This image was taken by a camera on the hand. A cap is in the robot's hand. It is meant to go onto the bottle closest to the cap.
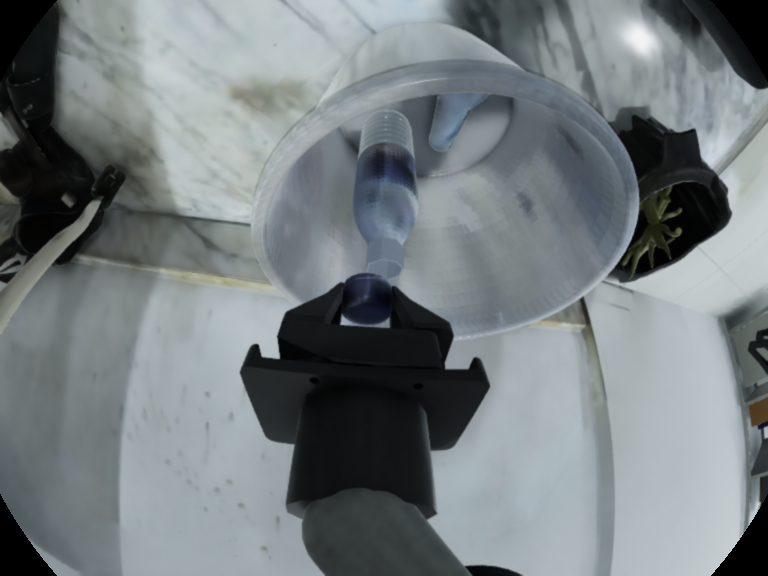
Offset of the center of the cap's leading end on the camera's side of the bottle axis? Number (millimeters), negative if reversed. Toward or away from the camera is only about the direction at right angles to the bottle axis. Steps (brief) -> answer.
Leading end at (367,285), bottle at (384,269)
Gap along the axis ≈ 19.4 mm
Pushed straight on, it lands at (368,263)
Its miss has a component of 5.9 px closer to the camera
Scale that way ≈ 0.74 px/mm
Offset = 5.9 / 0.74 = 8.0 mm
=> 8.0
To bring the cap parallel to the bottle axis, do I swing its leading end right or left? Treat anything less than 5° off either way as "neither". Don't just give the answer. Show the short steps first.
Leading end at (367,285)
20 mm back along its center line: (366,310)
If it were straight, that would be at (366,311)
The difference has a component of 0.2 px left
At about 1.48 px/mm, that's 0.2 / 1.48 = 0.1 mm
Its rear end leans asin(0.1 / 20) = 0° that way
=> neither
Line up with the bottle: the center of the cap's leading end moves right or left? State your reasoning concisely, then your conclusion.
Leading end at (367,285), bottle at (384,269)
Gap along the axis ≈ 19.4 mm
Pushed straight on, it lands at (368,263)
Its miss has a component of 16.2 px left
Scale that way ≈ 1.33 px/mm
Offset = 16.2 / 1.33 = 12.2 mm
=> Right
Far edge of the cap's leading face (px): (367,299)
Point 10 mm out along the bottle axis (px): (384,281)
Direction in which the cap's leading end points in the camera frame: [0.02, -0.81, 0.58]
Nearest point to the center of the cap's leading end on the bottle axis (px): (384,291)
